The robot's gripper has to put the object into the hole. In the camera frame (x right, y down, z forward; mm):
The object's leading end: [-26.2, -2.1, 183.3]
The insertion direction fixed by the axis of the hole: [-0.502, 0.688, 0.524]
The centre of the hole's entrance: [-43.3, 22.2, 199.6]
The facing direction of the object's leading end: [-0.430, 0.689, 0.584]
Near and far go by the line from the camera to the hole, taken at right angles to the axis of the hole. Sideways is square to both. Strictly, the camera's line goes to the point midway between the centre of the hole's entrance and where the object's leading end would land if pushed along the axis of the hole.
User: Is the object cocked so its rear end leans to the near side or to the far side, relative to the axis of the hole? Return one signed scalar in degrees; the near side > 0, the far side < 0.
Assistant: 4

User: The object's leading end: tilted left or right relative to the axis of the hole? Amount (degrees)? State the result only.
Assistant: Right, 4°

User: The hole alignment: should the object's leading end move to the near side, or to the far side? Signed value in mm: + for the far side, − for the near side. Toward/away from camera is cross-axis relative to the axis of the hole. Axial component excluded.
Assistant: -1.7
